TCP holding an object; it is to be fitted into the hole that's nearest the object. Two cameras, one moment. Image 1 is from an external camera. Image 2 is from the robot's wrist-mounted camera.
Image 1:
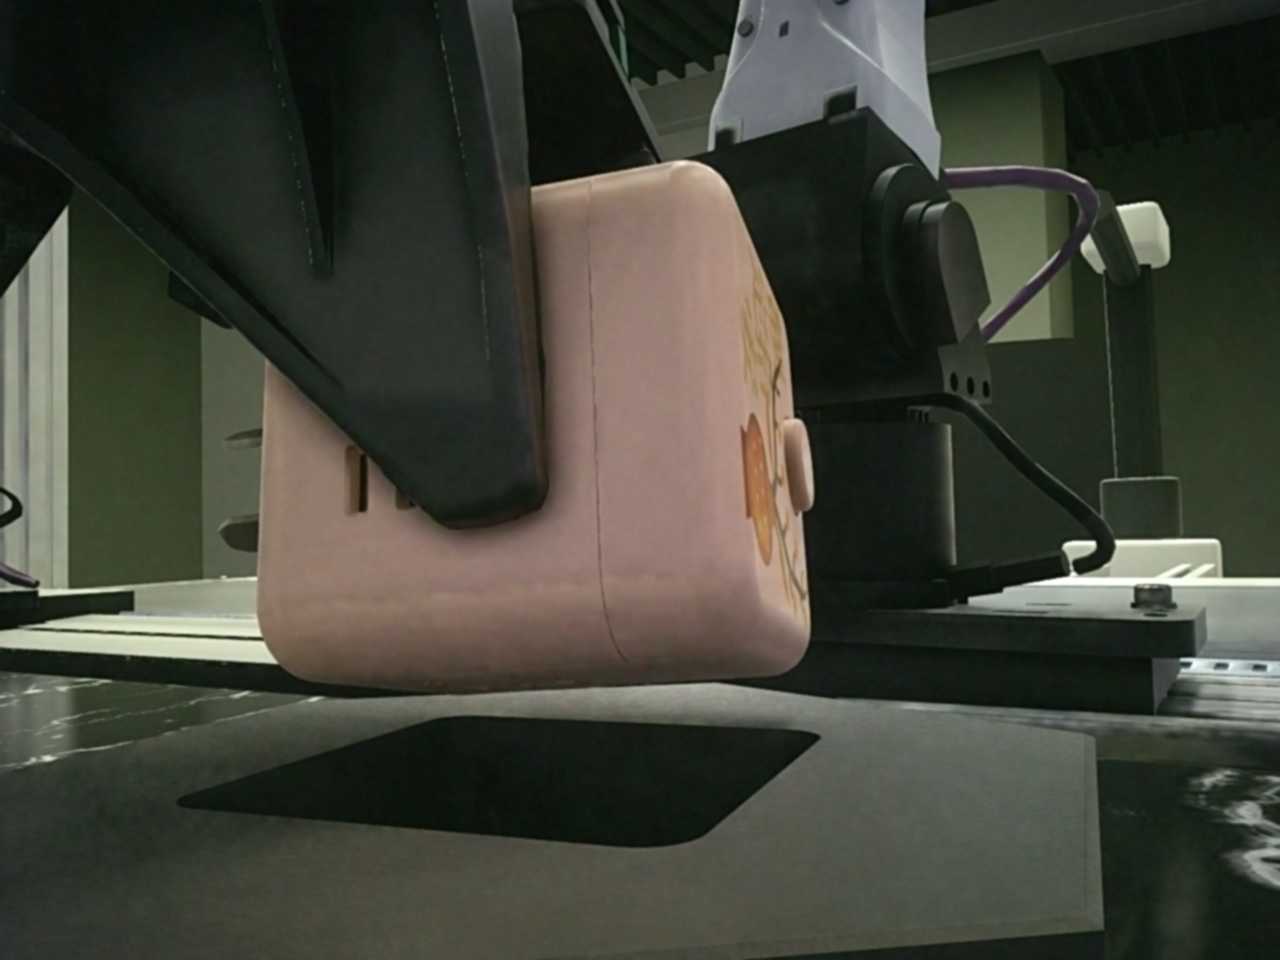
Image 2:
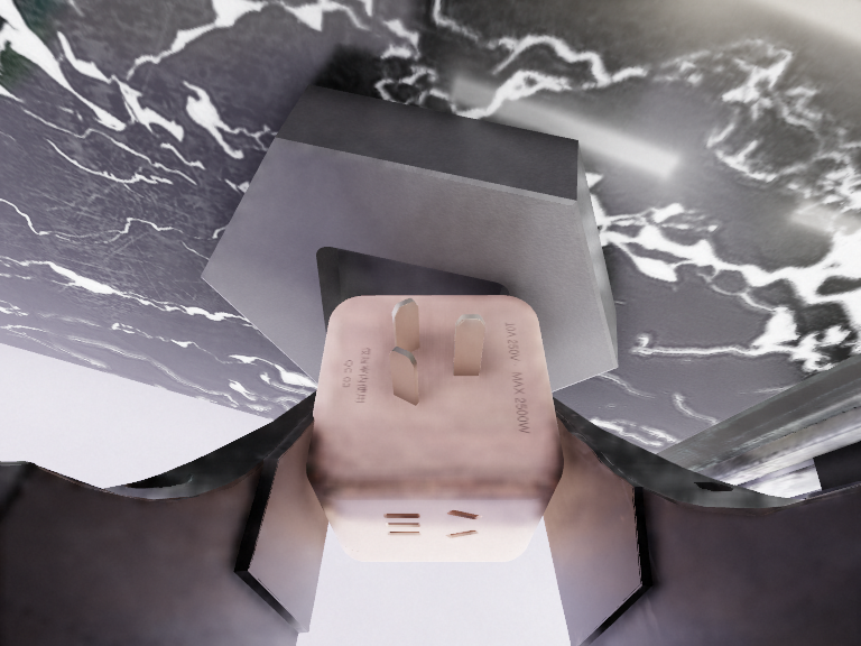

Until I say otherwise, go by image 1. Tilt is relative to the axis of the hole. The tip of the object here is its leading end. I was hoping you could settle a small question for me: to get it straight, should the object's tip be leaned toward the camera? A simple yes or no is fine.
No
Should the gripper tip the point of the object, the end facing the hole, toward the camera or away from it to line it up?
Away from it
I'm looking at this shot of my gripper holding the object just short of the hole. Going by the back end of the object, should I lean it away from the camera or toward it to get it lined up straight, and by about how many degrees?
Toward the camera, 11.4°
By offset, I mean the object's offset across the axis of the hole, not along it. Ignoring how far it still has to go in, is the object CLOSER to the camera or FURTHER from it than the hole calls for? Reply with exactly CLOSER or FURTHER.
FURTHER
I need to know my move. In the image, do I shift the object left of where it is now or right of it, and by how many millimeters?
Left of it, 4 mm
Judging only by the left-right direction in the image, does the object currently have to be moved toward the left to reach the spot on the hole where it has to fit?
Yes
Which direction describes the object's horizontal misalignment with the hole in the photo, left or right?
Right
